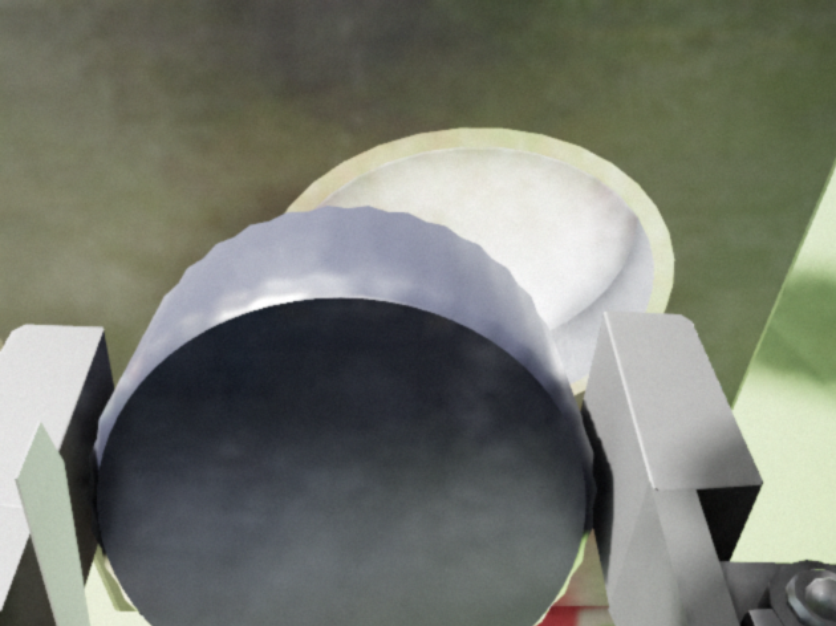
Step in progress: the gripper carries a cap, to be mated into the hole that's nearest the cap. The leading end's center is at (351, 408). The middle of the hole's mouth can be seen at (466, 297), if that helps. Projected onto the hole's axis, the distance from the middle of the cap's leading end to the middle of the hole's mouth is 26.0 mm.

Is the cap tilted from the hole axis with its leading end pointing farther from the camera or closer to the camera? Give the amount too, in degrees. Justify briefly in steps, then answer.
If it were straight, the cap would be seen about 52° from end-on
It's seen about 30° from end-on
Its back end leans 52 - 30 = 22° closer to the camera, so its leading end points farther from the camera
Final answer: 22 deg farther
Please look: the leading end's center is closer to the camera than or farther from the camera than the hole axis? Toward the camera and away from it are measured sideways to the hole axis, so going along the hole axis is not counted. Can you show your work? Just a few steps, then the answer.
Leading end at (351, 408), hole at (466, 297)
Gap along the axis ≈ 26.0 mm
Pushed straight in, it lands at (357, 226)
Its miss has a component of 73.7 px closer to the camera
Scale that way ≈ 6.14 px/mm
Offset = 73.7 / 6.14 = 12.0 mm
Final answer: closer
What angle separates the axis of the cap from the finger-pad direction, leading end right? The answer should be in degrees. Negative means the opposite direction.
0
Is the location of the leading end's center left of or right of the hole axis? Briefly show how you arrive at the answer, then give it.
Leading end at (351, 408), hole at (466, 297)
Gap along the axis ≈ 26.0 mm
Pushed straight in, it lands at (357, 226)
Its miss has a component of 107.6 px left
Scale that way ≈ 8.46 px/mm
Offset = 107.6 / 8.46 = 12.7 mm
Final answer: left
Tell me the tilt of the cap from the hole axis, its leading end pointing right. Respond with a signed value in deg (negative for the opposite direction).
-1
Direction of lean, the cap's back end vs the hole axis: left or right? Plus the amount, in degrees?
1 deg right
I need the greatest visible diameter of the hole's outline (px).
374
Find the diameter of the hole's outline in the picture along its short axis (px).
263
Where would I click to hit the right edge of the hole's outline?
(652, 292)
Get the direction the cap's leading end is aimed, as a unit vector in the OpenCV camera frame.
[-0.04, -0.41, 0.91]
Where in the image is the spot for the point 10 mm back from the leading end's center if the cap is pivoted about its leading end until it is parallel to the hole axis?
(348, 498)
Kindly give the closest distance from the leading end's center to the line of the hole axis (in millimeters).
17.5
